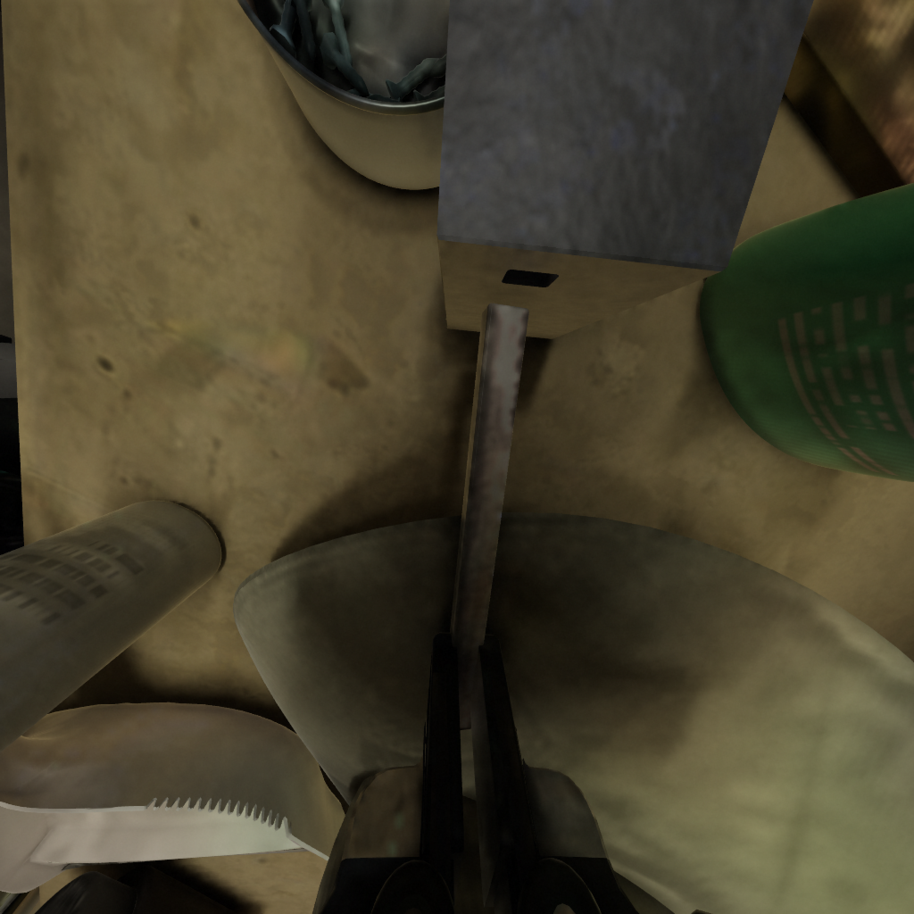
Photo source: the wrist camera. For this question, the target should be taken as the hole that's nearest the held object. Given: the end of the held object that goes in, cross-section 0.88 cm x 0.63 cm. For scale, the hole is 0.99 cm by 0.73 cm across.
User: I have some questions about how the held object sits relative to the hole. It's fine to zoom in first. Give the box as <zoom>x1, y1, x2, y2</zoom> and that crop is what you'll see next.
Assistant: <zoom>370, 210, 610, 450</zoom>
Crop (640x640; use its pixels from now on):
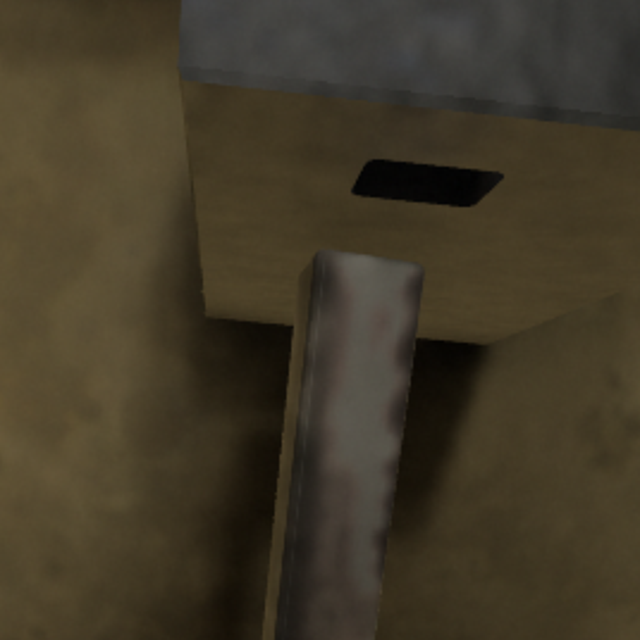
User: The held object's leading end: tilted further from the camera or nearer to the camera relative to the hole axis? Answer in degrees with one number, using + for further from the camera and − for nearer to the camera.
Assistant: 3
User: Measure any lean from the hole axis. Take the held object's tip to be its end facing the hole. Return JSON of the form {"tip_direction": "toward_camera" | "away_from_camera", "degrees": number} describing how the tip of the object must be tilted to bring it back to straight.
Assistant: {"tip_direction": "toward_camera", "degrees": 3}
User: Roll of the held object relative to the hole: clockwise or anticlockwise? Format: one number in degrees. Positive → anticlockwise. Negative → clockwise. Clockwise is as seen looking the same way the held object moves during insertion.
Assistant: -7
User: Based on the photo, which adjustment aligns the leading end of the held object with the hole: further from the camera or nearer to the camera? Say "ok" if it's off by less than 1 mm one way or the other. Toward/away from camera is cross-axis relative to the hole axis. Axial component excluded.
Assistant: Nearer
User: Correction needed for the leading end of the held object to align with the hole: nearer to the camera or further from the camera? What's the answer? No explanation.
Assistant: Nearer
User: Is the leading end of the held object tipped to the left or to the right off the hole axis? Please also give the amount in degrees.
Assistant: 0 degrees
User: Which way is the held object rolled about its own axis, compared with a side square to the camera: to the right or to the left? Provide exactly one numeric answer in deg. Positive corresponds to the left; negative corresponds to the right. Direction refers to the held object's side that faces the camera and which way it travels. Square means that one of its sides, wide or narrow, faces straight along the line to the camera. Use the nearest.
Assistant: -16
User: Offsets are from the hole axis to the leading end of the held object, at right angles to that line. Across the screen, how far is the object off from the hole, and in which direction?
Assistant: 3.9 mm to the left
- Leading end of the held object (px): (361, 265)
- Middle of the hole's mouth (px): (423, 184)
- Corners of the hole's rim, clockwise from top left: (367, 157), (508, 173), (472, 208), (349, 195)
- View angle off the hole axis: 72 degrees
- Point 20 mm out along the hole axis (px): (383, 463)
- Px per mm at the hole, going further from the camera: 5.2
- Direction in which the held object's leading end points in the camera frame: [0.09, -0.97, -0.23]
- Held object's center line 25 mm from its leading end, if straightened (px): (321, 577)
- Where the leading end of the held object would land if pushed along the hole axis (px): (370, 190)
